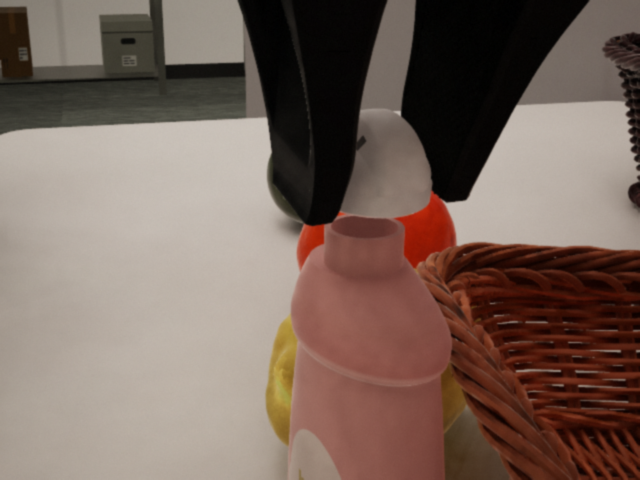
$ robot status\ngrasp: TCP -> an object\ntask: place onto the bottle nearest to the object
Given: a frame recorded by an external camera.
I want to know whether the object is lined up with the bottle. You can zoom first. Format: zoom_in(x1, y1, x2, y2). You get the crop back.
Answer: zoom_in(270, 70, 530, 330)
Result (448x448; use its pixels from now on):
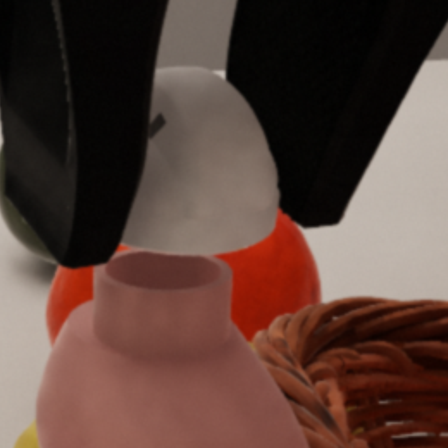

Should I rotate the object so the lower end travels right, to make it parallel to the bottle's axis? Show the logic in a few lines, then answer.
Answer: Lower end at [168, 214]
10 mm back along its center line: [177, 143]
If it were straight, that would be at [170, 141]
The difference has a component of 6.1 px right
At about 7.7 px/mm, that's 6.1 / 7.7 = 0.8 mm
Its rear end leans asin(0.8 / 10) = 5° that way, so its lower end points left
=> yes

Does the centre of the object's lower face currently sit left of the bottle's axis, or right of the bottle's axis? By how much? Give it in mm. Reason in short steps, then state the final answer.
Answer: Lower end at [168, 214], bottle at [162, 269]
Gap along the axis ≈ 9.0 mm
Pushed straight on, it lands at [166, 278]
Its miss has a component of 4.3 px right
Scale that way ≈ 7.37 px/mm
Offset = 4.3 / 7.37 = 0.6 mm
=> 0.6 mm right

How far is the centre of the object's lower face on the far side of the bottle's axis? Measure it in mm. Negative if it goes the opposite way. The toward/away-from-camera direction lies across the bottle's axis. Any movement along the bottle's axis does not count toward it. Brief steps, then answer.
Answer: Lower end at [168, 214], bottle at [162, 269]
Gap along the axis ≈ 9.0 mm
Pushed straight on, it lands at [166, 278]
Its miss has a component of 9.1 px toward the camera
Scale that way ≈ 2.5 px/mm
Offset = 9.1 / 2.5 = 3.6 mm
=> -3.6

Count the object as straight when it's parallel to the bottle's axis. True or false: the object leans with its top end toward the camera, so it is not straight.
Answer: True

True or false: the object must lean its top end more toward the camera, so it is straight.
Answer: False

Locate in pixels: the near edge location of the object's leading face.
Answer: [166, 257]

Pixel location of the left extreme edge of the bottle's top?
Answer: [92, 267]

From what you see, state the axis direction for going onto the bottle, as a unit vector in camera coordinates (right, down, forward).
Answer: [-0.01, 0.94, 0.35]

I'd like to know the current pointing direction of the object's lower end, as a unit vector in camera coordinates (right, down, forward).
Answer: [-0.08, 0.90, 0.43]
